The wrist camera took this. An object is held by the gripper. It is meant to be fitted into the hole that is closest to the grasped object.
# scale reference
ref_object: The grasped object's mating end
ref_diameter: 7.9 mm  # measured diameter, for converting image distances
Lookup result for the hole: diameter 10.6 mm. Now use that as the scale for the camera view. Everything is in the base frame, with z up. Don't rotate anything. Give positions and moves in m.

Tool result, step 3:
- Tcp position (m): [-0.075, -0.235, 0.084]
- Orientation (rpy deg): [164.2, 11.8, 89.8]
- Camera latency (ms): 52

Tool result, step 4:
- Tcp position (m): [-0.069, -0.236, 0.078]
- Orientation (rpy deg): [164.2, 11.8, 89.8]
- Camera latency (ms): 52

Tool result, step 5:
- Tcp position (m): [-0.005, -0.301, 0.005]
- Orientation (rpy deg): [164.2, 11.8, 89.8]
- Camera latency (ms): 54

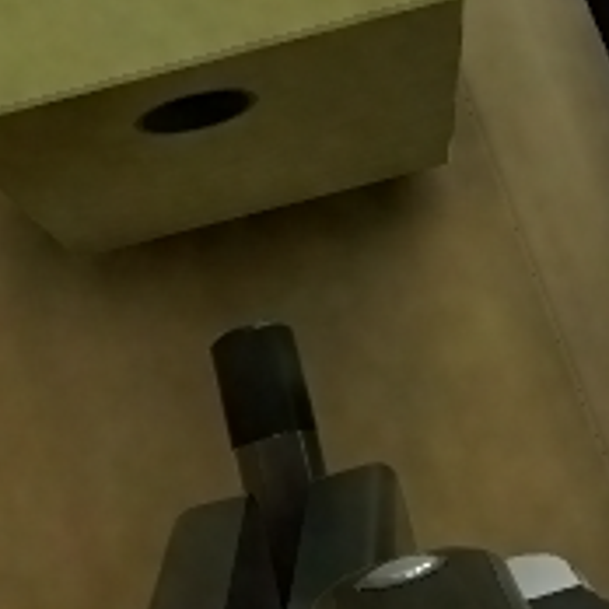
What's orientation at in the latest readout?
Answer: [164.2, 11.8, 89.8]
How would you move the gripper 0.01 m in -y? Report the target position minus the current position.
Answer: [0.000, -0.010, 0.000]
